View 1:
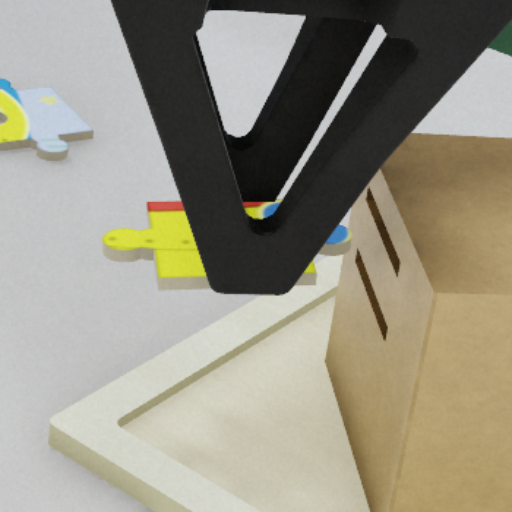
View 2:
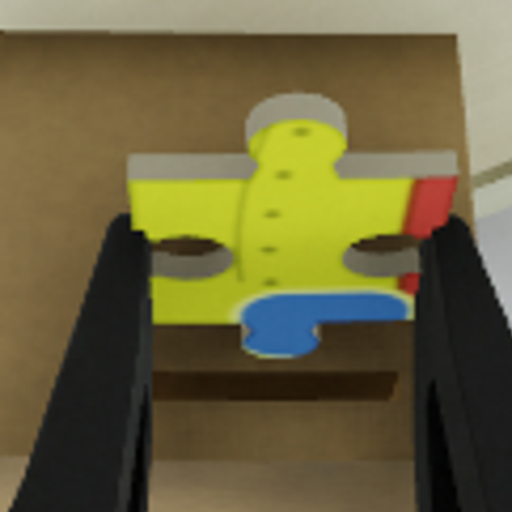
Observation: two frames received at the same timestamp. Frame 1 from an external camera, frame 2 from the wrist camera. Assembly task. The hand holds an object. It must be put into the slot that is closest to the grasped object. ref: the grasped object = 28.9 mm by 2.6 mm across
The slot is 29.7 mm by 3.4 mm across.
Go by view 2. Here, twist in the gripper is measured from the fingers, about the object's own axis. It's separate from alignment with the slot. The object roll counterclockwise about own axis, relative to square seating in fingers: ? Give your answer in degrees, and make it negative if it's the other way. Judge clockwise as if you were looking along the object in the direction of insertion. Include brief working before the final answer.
Across its leading end, its midline runs from (250, 348) to (307, 347)
Square in the fingers, that would run from (250, 347) to (307, 348)
So it's rolled about 1° counterclockwise
=> 1

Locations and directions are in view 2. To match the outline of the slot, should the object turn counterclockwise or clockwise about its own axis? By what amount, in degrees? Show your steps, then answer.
Across its leading end, its midline runs from (250, 348) to (307, 347)
Matched to the slot, that would run from (250, 347) to (307, 348)
So it's rolled about 1° counterclockwise
=> 1 deg clockwise

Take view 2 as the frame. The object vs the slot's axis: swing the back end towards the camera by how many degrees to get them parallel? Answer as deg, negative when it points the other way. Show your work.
If it were straight, the object would be seen about 20° from end-on
It's seen about 24° from end-on
Its back end leans 24 - 20 = 4° away from the camera, so its leading end points towards the camera
=> 4

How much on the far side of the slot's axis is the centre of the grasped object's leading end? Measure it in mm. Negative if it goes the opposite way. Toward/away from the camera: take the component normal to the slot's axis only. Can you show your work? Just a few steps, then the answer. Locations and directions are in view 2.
View 2: leading end at (278, 348), slot at (271, 386)
View 1: leading end at (351, 238), slot at (382, 229)
Let g be the gap along the axis, d the offset away from view 2's camera, and s the offset to the right in view 2
s ≈ 0.4 mm
In view 2 it looks 4.3 mm out along the axis: 0.32 g + 0.95 d = 4.3
In view 1 it looks 5.9 mm out along the axis: 0.97 g + 0.15 d + 0.21 s = 5.9
Solving: g = 5.6 mm, d = 2.6 mm
=> 2.6
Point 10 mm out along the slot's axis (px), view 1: (331, 227)
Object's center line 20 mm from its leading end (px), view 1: (248, 241)
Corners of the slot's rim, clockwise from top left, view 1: (368, 185), (400, 262), (397, 278), (365, 200)
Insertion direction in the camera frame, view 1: [0.97, 0.05, 0.25]
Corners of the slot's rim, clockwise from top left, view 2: (140, 371), (400, 371), (401, 399), (140, 399)
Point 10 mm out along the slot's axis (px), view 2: (273, 356)
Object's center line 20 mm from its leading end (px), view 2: (285, 264)
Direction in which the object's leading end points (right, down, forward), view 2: [-0.01, 0.64, 0.77]
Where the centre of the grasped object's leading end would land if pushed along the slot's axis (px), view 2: (277, 364)
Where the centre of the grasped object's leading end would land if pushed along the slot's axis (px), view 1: (379, 239)

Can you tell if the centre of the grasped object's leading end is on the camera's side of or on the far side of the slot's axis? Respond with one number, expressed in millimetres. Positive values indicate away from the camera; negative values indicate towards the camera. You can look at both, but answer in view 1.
1.9

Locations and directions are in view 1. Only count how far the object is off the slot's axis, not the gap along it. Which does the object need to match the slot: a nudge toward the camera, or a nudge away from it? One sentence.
It needs a nudge toward the camera.

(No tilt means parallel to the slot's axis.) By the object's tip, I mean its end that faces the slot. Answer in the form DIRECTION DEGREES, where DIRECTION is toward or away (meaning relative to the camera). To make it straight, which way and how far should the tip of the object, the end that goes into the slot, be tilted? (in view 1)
away 2

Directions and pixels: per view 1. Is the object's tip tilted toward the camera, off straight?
Yes.
